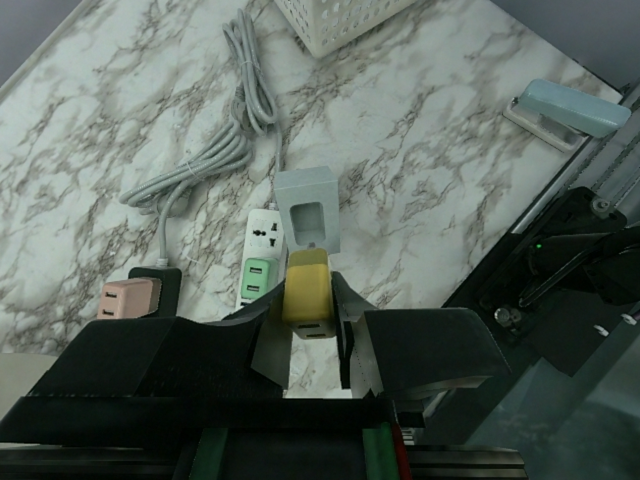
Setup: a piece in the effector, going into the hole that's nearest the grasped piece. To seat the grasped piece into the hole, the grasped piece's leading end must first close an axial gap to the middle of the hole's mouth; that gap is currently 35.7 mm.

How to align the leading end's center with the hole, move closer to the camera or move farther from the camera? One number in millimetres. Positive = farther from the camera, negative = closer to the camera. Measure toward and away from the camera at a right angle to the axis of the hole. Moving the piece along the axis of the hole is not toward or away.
+0.1
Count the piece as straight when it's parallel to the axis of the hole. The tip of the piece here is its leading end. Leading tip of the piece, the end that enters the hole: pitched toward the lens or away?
Toward the lens
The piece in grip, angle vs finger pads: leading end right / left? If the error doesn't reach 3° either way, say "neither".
neither
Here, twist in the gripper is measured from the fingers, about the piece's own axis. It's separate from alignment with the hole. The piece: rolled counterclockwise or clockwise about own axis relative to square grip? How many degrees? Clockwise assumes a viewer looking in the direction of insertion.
counterclockwise, 6°
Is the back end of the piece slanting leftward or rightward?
It slants leftward.
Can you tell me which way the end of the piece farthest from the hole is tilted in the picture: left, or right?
Left
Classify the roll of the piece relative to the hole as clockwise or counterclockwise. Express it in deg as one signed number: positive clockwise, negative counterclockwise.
-7
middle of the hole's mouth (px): [308, 225]
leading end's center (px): [313, 247]
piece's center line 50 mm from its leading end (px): [312, 310]
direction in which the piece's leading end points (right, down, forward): [-0.01, -0.75, 0.66]
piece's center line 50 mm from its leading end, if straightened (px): [324, 299]
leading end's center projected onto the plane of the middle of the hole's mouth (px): [308, 225]
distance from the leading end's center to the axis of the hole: 0.1 mm
